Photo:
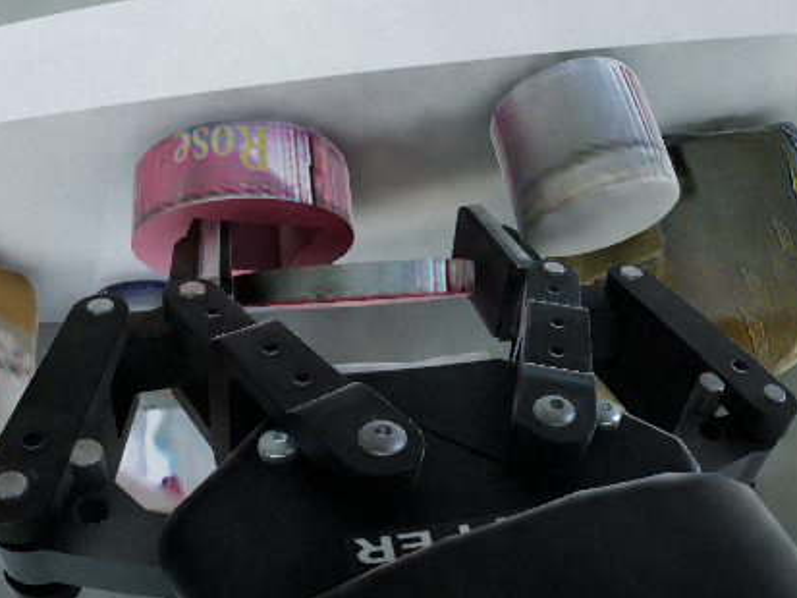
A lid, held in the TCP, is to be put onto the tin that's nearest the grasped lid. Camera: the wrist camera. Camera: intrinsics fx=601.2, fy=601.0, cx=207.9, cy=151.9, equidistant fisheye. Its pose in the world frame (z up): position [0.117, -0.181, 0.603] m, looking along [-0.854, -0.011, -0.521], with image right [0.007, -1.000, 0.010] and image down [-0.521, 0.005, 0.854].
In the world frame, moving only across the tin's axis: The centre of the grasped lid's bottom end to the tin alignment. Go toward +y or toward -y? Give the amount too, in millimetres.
+y, 29 mm
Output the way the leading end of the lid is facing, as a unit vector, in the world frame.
[0.26, 0.01, -0.96]
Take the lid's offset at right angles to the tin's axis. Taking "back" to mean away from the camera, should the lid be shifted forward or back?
back
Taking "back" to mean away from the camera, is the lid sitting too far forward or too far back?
too far forward
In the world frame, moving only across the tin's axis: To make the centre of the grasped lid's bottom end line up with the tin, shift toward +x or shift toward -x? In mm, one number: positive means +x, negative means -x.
-13
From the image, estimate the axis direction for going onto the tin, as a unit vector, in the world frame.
[0.00, 0.00, -1.00]
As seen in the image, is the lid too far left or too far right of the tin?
Too far right
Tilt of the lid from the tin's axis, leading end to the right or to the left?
Right
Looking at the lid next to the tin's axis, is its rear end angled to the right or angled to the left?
Left
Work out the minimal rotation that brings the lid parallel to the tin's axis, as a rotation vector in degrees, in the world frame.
[0, 15, 0]
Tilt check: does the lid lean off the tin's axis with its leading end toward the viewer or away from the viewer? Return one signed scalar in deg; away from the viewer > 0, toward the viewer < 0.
-15
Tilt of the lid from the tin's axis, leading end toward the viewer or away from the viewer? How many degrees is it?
Toward, 15°
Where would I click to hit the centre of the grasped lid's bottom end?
[352, 273]
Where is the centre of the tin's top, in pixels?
[242, 248]
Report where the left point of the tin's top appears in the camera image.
[133, 255]
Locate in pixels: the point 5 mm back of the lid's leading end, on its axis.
[353, 291]
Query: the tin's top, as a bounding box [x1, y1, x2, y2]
[130, 197, 355, 284]
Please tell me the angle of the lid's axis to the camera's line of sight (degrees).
86°
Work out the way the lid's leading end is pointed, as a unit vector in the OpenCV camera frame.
[-0.01, -0.96, 0.28]
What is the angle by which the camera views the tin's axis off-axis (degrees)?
68°
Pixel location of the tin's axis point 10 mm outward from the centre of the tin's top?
[244, 280]
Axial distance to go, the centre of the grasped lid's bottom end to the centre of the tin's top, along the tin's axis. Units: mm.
13 mm
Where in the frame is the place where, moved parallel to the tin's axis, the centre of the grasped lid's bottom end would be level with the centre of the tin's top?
[347, 228]
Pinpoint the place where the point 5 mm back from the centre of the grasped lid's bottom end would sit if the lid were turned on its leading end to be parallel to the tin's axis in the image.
[354, 291]
